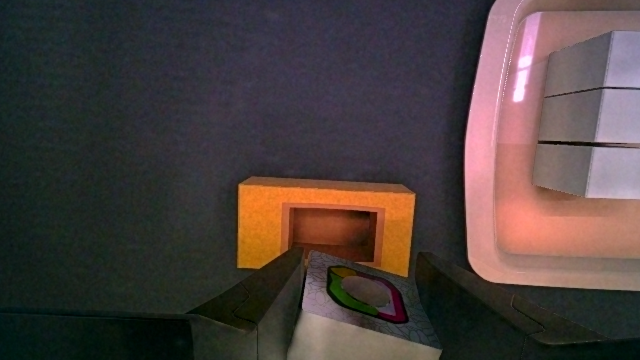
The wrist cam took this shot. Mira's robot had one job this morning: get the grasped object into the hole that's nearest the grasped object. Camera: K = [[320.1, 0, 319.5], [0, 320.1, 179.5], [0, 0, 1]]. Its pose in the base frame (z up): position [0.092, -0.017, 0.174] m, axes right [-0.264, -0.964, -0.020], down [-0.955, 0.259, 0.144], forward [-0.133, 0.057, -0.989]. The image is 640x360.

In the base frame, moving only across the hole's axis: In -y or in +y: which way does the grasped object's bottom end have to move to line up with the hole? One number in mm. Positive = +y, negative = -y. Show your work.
Move right ≈ -5.3 mm, along [-0.15, -0.99, 0.00]
Move away from the camera ≈ -10.5 mm, along [-0.99, 0.15, 0.00]
y: -5.3 × -0.99 + -10.5 × 0.15 = 3.7 mm
Answer: 3.7
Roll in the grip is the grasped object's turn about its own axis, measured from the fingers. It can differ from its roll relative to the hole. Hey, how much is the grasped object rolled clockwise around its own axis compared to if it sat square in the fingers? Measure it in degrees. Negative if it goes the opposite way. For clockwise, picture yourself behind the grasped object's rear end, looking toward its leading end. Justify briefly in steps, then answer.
Across its leading end, its midline runs from (302, 275) to (399, 303)
Square in the fingers, that would run from (300, 286) to (401, 291)
So it's rolled about 15° clockwise
Answer: 15
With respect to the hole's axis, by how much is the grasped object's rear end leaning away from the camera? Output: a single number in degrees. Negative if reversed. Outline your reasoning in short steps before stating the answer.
If it were straight, the grasped object would be seen about 27° from end-on
It's seen about 30° from end-on
Its rear end leans 30 - 27 = 3° away from the camera, so its leading end points toward the camera
Answer: 3
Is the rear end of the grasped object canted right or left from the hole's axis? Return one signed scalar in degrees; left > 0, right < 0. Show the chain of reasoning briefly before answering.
Leading end at (350, 289)
30 mm back along its center line: (357, 345)
If it were straight, that would be at (359, 340)
The difference has a component of 1.9 px left
At about 3.59 px/mm, that's 1.9 / 3.59 = 0.5 mm
Its rear end leans asin(0.5 / 30) = 1° that way, so its leading end points right
Answer: 1
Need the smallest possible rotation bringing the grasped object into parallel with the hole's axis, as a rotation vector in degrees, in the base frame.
[1, 3, 0]
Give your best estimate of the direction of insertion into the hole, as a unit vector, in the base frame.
[0.00, 0.00, -1.00]
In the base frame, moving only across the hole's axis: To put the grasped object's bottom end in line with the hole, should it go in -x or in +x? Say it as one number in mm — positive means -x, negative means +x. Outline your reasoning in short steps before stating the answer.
Move right ≈ -5.3 mm, along [-0.15, -0.99, 0.00]
Move away from the camera ≈ -10.5 mm, along [-0.99, 0.15, 0.00]
x: -5.3 × -0.15 + -10.5 × -0.99 = 11.2 mm
Answer: -11.2
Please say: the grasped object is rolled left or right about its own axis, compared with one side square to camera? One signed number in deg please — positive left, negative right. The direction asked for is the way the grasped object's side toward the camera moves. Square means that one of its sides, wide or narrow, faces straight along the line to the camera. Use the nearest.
-24
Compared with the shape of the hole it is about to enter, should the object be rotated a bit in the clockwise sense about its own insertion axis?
No
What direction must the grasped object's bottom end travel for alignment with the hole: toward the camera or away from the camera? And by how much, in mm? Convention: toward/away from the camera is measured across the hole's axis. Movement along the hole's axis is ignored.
Toward, 10.5 mm
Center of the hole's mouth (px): (331, 235)
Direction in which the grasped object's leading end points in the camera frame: [0.03, -0.19, 0.98]
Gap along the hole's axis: 33.6 mm
